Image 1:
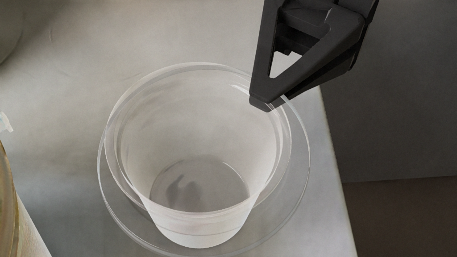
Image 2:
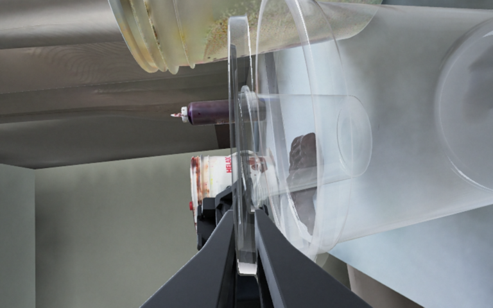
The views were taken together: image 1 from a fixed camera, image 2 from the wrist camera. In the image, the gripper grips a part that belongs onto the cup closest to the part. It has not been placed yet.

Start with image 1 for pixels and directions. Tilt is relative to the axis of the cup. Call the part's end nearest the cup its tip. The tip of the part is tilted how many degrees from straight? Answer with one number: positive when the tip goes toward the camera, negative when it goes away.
-3.0°
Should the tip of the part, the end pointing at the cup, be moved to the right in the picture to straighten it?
No
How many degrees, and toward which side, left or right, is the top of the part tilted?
4.5 degrees, left
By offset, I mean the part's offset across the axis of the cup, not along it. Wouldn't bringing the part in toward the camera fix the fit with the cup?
No
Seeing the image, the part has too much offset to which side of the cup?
The right
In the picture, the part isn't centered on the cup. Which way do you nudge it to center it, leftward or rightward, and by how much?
Leftward, 3 mm
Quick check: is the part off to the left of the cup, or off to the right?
It's off to the right.
